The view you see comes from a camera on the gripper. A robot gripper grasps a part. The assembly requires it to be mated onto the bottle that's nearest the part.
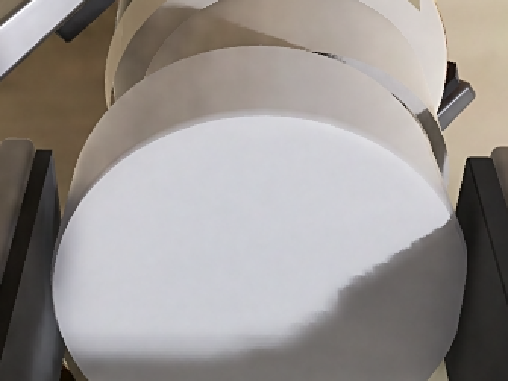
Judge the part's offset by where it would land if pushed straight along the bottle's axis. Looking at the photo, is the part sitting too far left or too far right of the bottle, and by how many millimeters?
Too far left, 5 mm
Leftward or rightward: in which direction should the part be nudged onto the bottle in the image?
Rightward
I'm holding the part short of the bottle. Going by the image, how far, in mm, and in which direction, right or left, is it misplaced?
5 mm, left
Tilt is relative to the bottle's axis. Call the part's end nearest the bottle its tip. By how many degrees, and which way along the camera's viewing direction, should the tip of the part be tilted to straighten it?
8° toward the camera
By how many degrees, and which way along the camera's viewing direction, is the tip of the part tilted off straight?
8° away from the camera
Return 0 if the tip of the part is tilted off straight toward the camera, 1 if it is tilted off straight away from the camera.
1
